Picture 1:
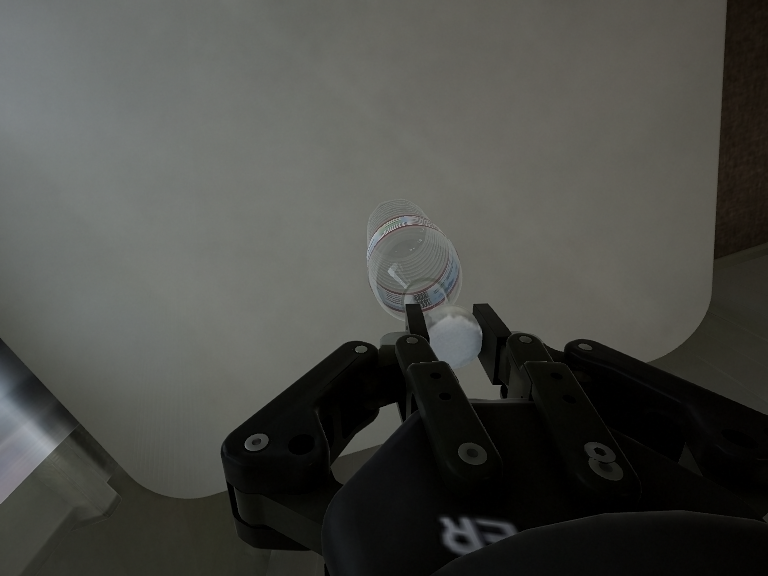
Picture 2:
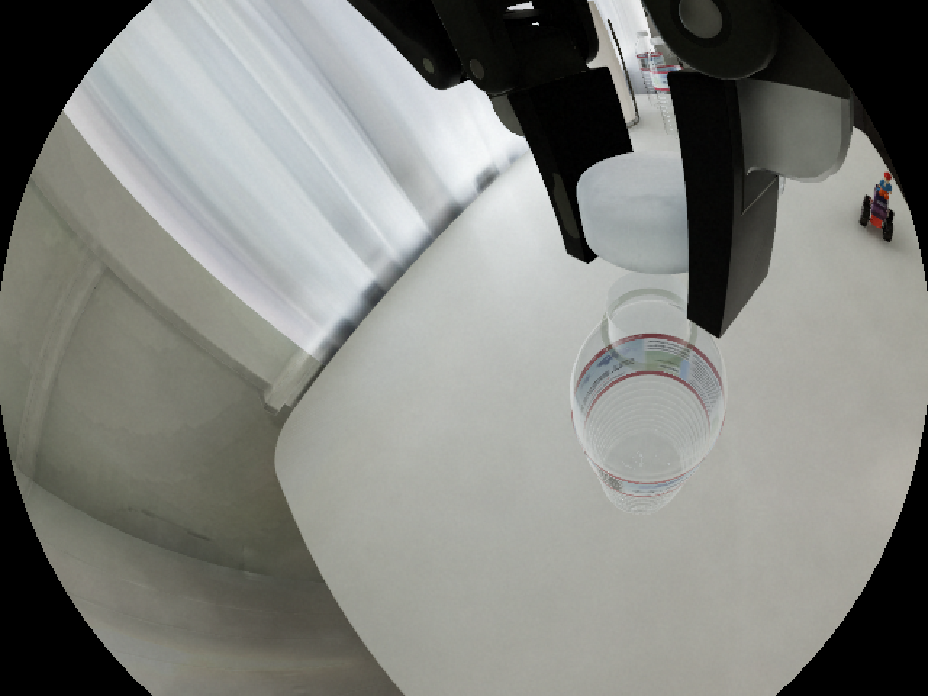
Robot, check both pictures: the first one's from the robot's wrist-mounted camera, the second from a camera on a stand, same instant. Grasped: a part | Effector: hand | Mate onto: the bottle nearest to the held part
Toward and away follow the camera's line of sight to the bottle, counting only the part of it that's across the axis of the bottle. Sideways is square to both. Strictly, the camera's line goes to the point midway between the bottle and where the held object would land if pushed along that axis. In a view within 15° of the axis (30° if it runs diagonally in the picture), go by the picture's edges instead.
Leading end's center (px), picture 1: x=447, y=331
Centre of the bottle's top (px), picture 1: x=428, y=308
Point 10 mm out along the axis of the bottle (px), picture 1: x=432, y=317
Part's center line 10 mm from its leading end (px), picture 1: x=452, y=341
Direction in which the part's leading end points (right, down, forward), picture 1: [-0.01, -0.30, 0.95]
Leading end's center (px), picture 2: x=657, y=229
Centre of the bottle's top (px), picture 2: x=647, y=300
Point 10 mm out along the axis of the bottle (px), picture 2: x=645, y=271
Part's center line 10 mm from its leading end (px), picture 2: x=651, y=180
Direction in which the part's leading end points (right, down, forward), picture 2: [0.40, 0.63, 0.66]
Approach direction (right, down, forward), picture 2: [0.46, 0.55, 0.69]
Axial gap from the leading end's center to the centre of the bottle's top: 24.0 mm
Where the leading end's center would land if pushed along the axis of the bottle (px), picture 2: x=661, y=311
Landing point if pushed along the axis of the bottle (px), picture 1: x=437, y=309

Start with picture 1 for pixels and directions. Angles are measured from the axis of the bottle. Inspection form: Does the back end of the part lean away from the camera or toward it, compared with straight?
The back end leans 6° toward the camera.

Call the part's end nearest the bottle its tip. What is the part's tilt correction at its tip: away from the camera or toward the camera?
The tip needs 6° toward the camera.

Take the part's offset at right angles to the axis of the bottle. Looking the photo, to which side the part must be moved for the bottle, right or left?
Left

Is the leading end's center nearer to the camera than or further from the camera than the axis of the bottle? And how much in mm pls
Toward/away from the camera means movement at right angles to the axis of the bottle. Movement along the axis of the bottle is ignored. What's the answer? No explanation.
2.3 mm further

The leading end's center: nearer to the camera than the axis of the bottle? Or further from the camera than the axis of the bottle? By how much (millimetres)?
2.3 mm further

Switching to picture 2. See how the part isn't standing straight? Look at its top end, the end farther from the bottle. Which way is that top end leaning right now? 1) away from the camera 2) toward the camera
1

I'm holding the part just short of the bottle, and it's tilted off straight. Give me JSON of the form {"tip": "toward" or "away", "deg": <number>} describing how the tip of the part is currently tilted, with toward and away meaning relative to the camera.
{"tip": "toward", "deg": 6}

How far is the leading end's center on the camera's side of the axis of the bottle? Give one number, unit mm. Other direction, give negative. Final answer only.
+3.5

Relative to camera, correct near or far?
Far
